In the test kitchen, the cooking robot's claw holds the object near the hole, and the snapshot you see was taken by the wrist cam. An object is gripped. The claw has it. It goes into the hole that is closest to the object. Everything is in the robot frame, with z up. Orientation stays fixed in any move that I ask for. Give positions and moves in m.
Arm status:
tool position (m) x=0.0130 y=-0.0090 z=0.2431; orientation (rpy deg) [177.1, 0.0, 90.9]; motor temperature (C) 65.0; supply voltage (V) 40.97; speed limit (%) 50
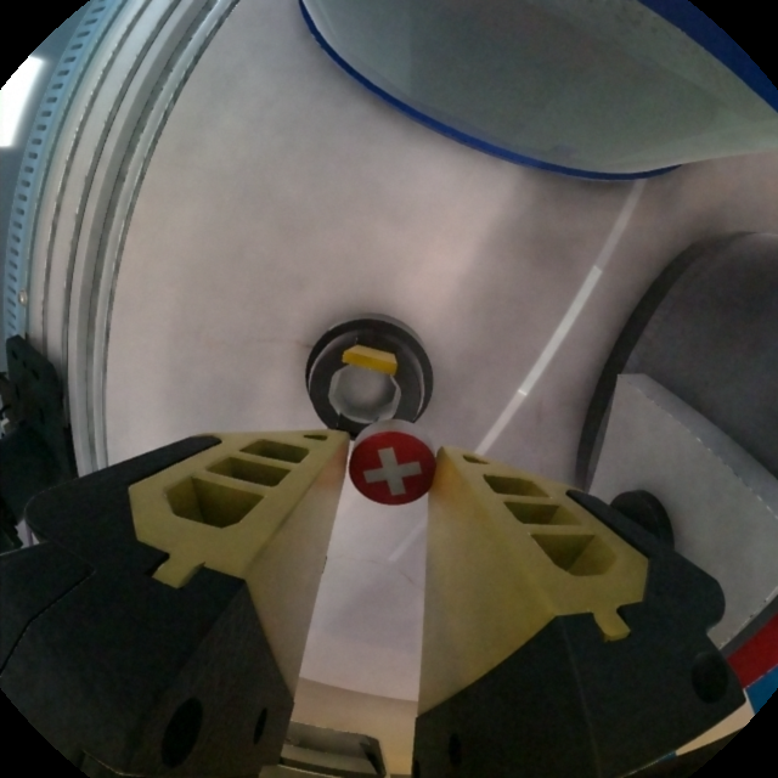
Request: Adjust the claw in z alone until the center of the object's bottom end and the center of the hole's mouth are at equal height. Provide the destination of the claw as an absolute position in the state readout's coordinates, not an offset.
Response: x=0.0130 y=-0.0090 z=0.2060
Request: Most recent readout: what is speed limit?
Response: 50%
